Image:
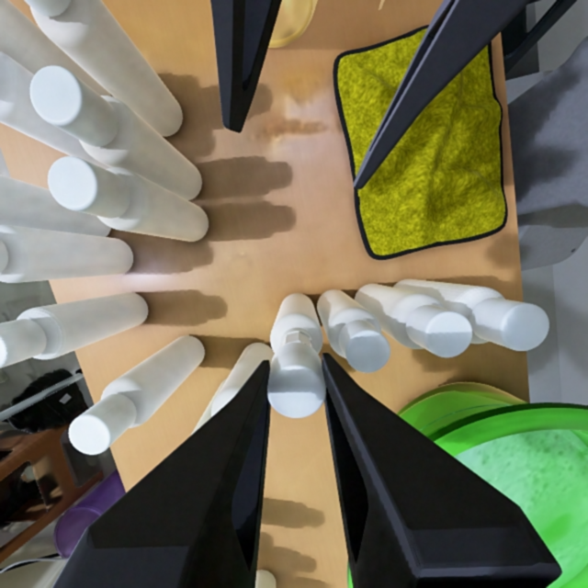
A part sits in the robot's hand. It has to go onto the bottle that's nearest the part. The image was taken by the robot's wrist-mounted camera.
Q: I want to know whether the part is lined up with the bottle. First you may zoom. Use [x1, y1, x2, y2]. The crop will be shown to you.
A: [260, 300, 360, 400]
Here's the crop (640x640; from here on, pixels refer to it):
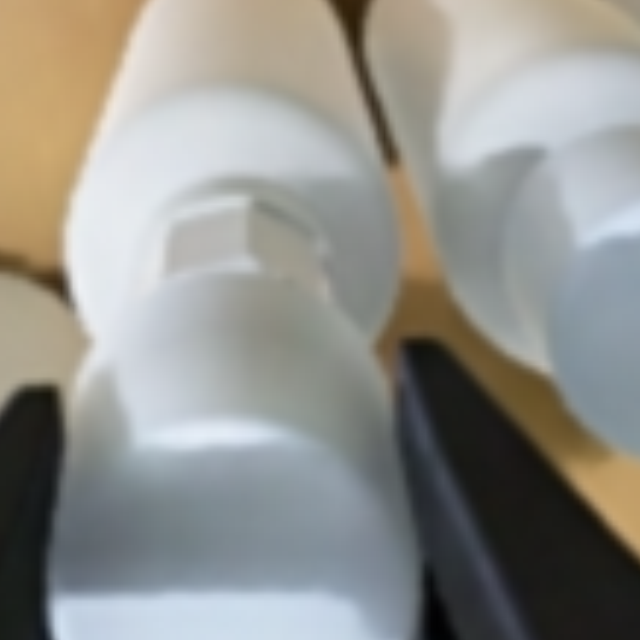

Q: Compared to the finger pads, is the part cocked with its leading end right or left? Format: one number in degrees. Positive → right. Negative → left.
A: 0

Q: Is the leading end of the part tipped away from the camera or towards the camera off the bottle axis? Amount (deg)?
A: 5° towards

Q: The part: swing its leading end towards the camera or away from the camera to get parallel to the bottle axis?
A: Away

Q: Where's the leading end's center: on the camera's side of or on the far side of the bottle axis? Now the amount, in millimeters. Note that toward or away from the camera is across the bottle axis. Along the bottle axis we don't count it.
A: 1.5 mm to the camera's side

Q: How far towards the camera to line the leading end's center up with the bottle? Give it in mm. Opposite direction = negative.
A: -1.5

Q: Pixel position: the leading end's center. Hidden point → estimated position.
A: x=231, y=418

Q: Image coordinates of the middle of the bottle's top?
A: x=232, y=365

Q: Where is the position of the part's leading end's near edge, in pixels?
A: x=234, y=268

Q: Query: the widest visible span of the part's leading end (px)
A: 319

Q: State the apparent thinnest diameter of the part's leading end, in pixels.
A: 290

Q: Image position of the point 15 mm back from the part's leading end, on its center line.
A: x=233, y=530

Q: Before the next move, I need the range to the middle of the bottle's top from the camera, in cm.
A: 13.9 cm

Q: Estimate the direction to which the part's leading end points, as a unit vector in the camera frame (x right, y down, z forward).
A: [0.00, -0.23, 0.97]

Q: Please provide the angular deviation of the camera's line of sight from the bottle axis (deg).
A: 23

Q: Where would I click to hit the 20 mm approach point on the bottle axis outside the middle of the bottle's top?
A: x=230, y=475

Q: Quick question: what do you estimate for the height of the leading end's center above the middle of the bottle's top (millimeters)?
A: 13.7

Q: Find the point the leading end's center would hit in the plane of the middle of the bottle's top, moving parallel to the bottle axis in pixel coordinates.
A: x=232, y=348
